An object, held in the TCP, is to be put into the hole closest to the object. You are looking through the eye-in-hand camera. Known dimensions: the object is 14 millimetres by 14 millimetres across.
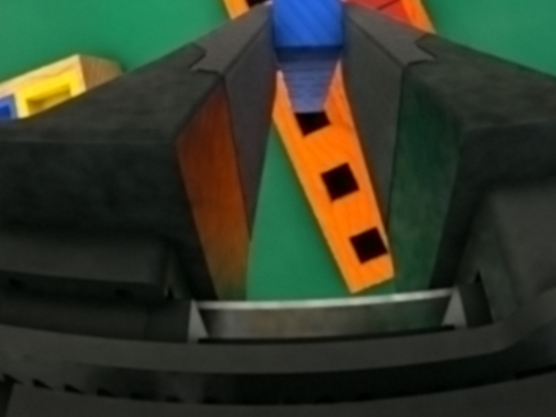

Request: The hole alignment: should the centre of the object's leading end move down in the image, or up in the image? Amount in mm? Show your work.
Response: Leading end at [306, 96], hole at [310, 116]
Gap along the axis ≈ 32.8 mm
Pushed straight in, it lands at [318, 97]
Its miss has a component of 18.8 px up in the image
Scale that way ≈ 1.98 px/mm
Offset = 18.8 / 1.98 = 9.5 mm
Answer: down, 9.5 mm

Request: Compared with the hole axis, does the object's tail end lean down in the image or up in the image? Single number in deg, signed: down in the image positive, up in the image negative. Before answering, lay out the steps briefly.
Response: Leading end at [306, 96]
50 mm back along its center line: [307, 79]
If it were straight, that would be at [282, 92]
The difference has a component of 12.9 px up in the image
At about 2.79 px/mm, that's 12.9 / 2.79 = 4.6 mm
Its tail end leans asin(4.6 / 50) = 5° that way, so its leading end points down in the image
Answer: -5

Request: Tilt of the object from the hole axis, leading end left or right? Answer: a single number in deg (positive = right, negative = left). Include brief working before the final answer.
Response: Leading end at [306, 96]
50 mm back along its center line: [307, 79]
If it were straight, that would be at [282, 92]
The difference has a component of 24.4 px right
At about 2.75 px/mm, that's 24.4 / 2.75 = 8.9 mm
Its tail end leans asin(8.9 / 50) = 10° that way, so its leading end points left
Answer: -10

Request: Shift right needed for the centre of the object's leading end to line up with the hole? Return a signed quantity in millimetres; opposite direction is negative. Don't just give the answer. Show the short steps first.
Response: Leading end at [306, 96], hole at [310, 116]
Gap along the axis ≈ 32.8 mm
Pushed straight in, it lands at [318, 97]
Its miss has a component of 7.6 px right
Scale that way ≈ 1.96 px/mm
Offset = 7.6 / 1.96 = 3.9 mm
Answer: -3.9

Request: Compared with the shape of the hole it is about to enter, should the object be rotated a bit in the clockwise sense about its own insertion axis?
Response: No
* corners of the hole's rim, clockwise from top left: [289, 108], [319, 95], [332, 125], [302, 138]
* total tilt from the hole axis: 12°
